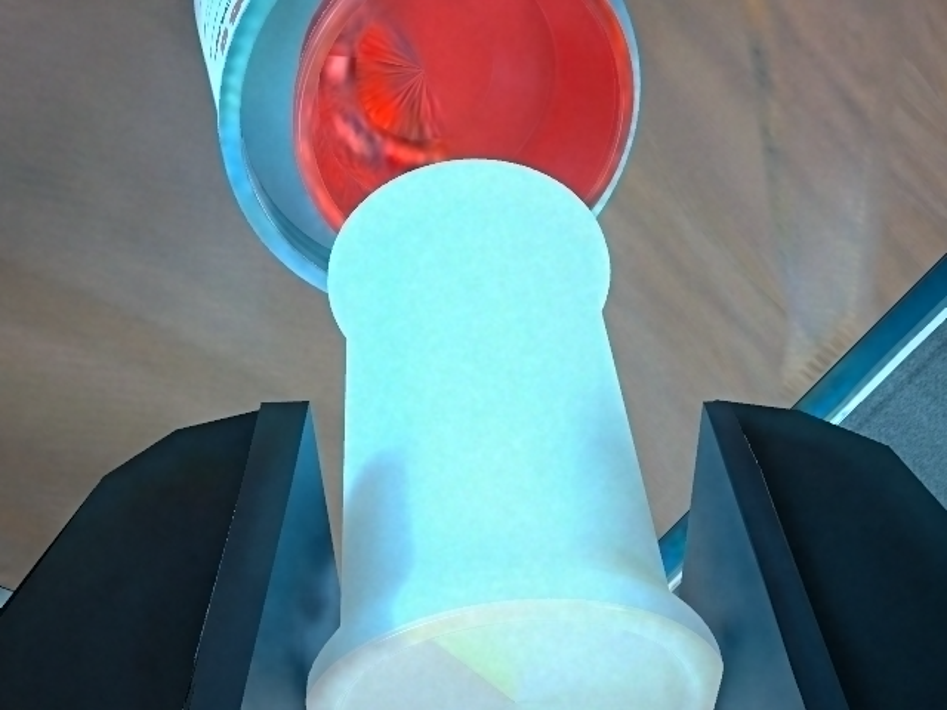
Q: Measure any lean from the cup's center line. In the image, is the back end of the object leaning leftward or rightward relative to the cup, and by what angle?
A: Leftward, 12°
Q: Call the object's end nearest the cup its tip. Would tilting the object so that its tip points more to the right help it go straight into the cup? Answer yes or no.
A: no
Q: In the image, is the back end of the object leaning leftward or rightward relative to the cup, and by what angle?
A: Leftward, 12°
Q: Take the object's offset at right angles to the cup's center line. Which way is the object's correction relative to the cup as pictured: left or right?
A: Right
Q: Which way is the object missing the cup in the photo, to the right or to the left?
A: It's missing it to the left.
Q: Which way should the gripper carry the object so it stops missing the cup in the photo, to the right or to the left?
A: It should carry it to the right.
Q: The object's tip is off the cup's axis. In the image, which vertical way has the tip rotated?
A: Up
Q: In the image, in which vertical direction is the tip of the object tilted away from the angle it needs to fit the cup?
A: Up
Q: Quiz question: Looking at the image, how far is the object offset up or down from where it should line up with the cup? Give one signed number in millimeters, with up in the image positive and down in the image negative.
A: -4 mm
